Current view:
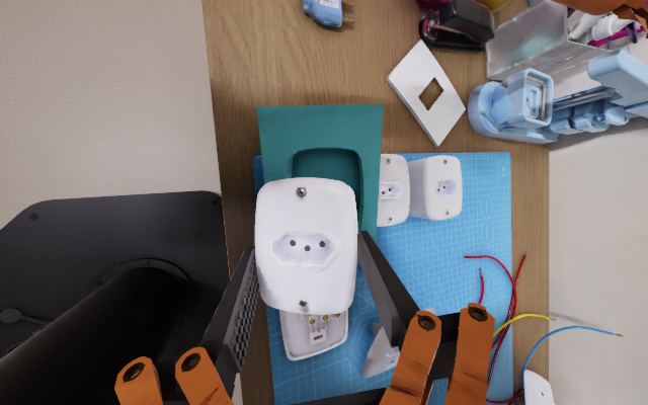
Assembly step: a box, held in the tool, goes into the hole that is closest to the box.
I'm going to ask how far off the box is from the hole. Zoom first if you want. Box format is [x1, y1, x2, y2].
[210, 70, 430, 290]
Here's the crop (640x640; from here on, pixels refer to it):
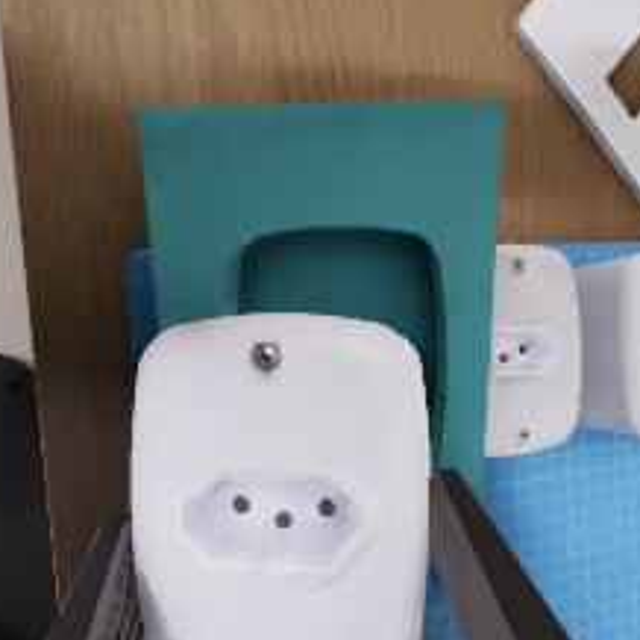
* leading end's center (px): [317, 473]
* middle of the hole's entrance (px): [336, 376]
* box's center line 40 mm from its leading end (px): [278, 511]
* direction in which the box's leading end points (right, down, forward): [0.18, -0.07, 0.98]
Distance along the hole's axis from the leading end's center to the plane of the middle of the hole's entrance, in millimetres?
Can't tell exactly at this size: roughly 9 to 28 mm. A closer look would help.
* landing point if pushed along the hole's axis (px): [320, 451]
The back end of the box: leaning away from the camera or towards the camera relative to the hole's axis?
towards
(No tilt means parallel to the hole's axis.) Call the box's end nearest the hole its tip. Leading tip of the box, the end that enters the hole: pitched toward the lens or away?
Away
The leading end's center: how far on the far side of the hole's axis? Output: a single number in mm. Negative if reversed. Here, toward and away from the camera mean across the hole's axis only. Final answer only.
23
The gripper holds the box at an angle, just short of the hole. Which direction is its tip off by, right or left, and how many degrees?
Right, 10 degrees
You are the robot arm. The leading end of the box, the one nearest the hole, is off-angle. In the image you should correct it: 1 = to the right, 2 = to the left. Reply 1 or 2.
2
